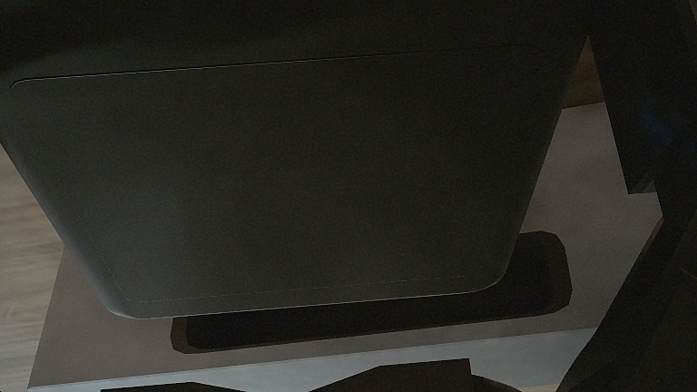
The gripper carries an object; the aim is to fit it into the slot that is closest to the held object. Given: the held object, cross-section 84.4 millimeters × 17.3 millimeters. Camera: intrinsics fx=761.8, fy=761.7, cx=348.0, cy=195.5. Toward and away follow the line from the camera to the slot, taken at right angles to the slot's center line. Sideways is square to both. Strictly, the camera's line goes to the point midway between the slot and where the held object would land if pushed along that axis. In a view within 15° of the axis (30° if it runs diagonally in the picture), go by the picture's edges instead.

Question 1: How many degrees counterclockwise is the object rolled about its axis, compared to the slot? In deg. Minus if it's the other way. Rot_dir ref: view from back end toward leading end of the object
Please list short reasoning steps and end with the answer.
Across its leading end, its midline runs from (131, 292) to (478, 264)
Matched to the slot, that would run from (133, 278) to (480, 278)
So it's rolled about 5° counterclockwise
Answer: 5
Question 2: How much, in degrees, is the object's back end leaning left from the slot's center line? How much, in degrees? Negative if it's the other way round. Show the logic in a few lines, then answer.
Leading end at (306, 278)
50 mm back along its center line: (290, 136)
If it were straight, that would be at (215, 135)
The difference has a component of 63.9 px right
At about 6.04 px/mm, that's 63.9 / 6.04 = 10.6 mm
Its back end leans asin(10.6 / 50) = 12° that way, so its leading end points left
Answer: -12
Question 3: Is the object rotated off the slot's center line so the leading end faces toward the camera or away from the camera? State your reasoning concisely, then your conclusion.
Leading end at (306, 278)
50 mm back along its center line: (290, 136)
If it were straight, that would be at (215, 135)
The difference has a component of 31.3 px toward the camera
At about 4.25 px/mm, that's 31.3 / 4.25 = 7.4 mm
Its back end leans asin(7.4 / 50) = 9° that way, so its leading end points away from the camera
Answer: Away
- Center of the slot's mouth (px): (359, 294)
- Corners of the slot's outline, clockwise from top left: (192, 280), (544, 233), (556, 310), (182, 352)
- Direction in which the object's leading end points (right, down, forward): [0.01, 0.55, 0.83]
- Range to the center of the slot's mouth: 17.8 cm
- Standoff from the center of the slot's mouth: 13.0 mm
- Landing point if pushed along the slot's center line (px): (323, 305)
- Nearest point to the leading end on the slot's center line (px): (344, 266)
